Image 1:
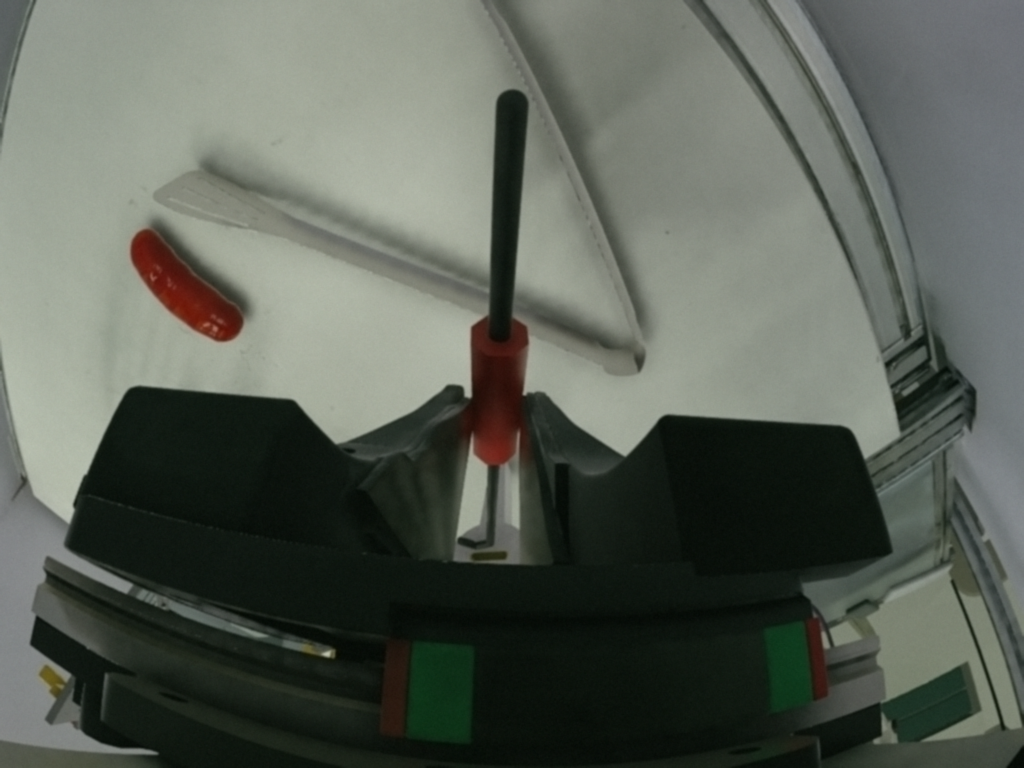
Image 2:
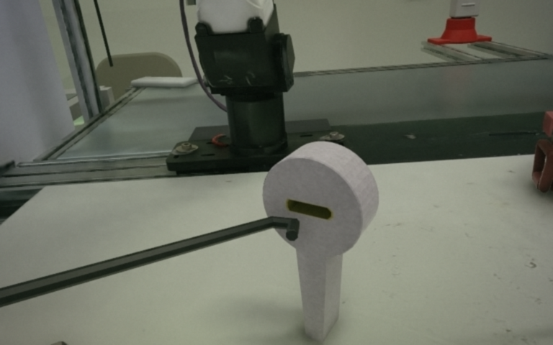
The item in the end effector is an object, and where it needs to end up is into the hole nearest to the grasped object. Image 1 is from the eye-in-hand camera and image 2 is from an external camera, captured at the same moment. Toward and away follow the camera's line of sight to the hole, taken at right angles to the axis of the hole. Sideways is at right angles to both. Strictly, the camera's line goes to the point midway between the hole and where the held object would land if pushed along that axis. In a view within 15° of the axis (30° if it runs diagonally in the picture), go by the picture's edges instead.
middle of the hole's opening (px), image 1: [488, 556]
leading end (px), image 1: [476, 547]
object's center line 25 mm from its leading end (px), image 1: [475, 532]
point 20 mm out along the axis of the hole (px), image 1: [479, 539]
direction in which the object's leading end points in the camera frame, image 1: [-0.06, 0.62, 0.78]
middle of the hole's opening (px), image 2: [308, 209]
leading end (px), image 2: [297, 222]
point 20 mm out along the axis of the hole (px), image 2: [286, 230]
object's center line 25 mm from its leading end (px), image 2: [251, 236]
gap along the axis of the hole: 15.3 mm
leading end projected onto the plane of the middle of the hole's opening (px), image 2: [314, 206]
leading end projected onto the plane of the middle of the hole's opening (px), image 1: [483, 559]
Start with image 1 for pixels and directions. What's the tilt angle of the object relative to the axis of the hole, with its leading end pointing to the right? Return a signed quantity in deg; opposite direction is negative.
-8
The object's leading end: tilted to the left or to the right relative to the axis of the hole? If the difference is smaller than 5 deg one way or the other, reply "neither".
left
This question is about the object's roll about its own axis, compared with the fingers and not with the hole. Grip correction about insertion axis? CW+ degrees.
+5°
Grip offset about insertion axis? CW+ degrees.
-5°
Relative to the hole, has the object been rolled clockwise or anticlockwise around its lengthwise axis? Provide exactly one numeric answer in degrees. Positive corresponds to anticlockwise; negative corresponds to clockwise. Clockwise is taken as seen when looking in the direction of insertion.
5
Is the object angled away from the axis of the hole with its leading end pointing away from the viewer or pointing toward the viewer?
away
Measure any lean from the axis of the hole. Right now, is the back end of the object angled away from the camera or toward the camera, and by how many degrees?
Toward the camera, 18 degrees
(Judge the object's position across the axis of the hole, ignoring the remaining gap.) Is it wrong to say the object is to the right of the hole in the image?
Yes
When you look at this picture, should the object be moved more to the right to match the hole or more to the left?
right
